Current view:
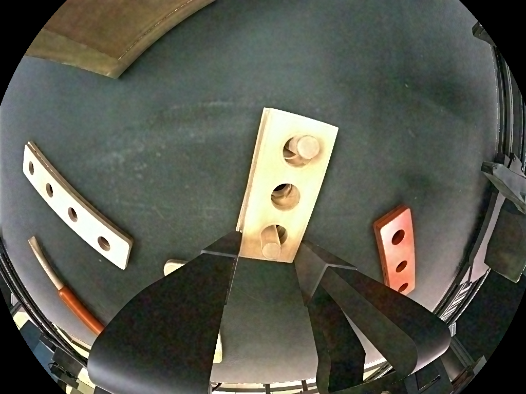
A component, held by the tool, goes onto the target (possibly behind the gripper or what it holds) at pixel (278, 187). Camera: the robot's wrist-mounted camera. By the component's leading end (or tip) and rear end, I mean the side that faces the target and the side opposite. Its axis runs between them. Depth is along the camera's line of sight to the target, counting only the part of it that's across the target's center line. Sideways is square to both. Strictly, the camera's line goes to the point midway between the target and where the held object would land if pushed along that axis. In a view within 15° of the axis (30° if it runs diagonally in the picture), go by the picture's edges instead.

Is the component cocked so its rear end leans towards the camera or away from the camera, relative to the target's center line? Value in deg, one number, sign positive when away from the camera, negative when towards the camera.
+4

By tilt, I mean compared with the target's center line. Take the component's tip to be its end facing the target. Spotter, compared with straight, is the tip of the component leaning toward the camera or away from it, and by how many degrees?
Toward the camera, 4°

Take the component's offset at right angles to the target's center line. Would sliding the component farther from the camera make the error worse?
Yes

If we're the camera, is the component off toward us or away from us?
away from us

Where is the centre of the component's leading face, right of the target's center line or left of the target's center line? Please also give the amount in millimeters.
0 mm
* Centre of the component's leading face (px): (282, 194)
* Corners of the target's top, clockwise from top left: (263, 106), (325, 123), (288, 252), (235, 245)
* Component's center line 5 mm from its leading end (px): (284, 198)
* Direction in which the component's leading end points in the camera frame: [-0.07, -0.39, 0.92]
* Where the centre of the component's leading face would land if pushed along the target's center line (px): (280, 190)
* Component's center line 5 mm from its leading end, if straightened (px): (284, 198)
